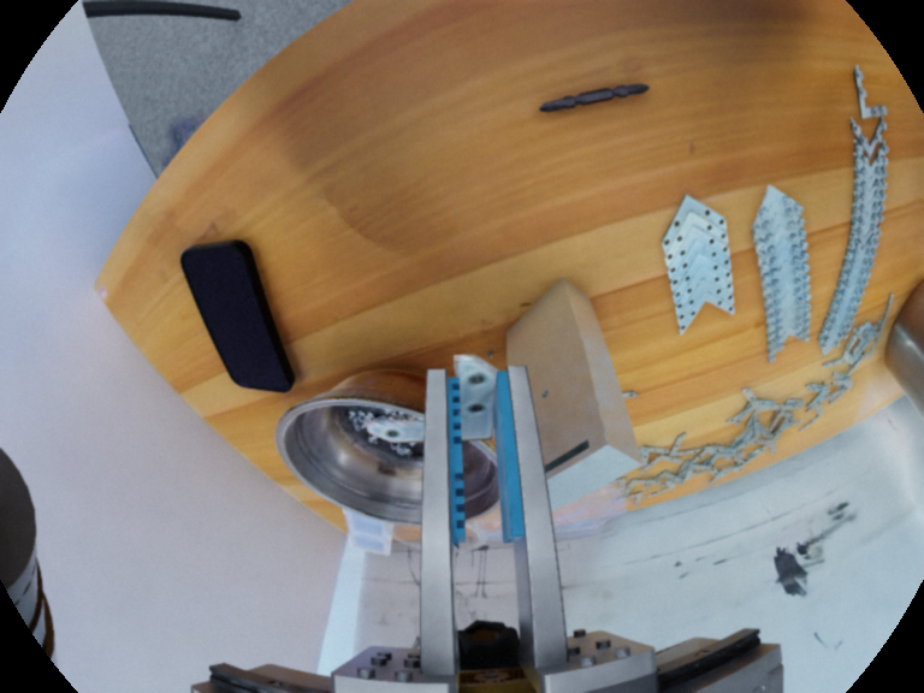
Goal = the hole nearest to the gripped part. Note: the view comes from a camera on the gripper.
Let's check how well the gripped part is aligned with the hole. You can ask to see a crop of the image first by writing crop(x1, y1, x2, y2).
crop(340, 250, 690, 600)
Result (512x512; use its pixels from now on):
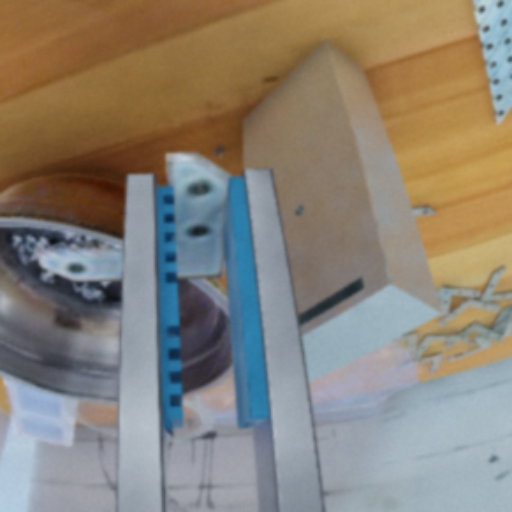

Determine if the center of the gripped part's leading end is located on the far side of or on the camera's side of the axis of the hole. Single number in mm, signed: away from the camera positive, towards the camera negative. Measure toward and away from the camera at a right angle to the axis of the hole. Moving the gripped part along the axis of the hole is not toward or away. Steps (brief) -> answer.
Leading end at [222, 274], hole at [309, 314]
Gap along the axis ≈ 33.6 mm
Pushed straight in, it lands at [313, 317]
Its miss has a component of 4.9 px towards the camera
Scale that way ≈ 2.18 px/mm
Offset = 4.9 / 2.18 = 2.2 mm
Final answer: -2.2

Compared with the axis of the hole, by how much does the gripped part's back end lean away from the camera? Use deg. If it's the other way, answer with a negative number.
-13

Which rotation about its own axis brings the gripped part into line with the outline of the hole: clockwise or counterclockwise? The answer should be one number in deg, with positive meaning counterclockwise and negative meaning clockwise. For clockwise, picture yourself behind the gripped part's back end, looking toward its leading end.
1

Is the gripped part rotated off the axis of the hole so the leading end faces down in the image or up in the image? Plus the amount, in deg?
Up, 1°
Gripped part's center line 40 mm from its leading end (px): [97, 213]
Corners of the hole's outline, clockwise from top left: [262, 336], [362, 276], [364, 288], [262, 346]
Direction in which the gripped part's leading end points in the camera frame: [0.72, 0.47, 0.52]
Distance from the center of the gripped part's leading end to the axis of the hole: 2.3 mm
